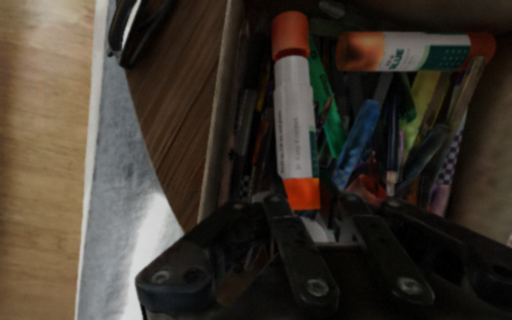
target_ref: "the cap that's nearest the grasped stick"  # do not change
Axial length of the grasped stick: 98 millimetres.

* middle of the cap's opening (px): [290, 56]
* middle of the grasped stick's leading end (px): [291, 65]
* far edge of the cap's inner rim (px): [291, 63]
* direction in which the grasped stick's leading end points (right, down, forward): [-0.04, -0.99, 0.14]
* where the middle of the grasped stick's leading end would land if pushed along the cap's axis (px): [290, 54]
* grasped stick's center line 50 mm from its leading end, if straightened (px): [294, 136]
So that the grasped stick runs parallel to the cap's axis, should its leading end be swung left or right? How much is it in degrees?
right, 1°
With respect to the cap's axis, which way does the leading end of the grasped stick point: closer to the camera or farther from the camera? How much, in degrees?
farther, 6°
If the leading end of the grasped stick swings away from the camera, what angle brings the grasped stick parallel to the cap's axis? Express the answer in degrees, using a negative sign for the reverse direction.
-6
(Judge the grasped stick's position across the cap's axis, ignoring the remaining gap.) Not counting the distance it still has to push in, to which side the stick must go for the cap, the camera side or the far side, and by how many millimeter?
To the far side, 3.1 mm.
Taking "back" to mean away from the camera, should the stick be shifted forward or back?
back
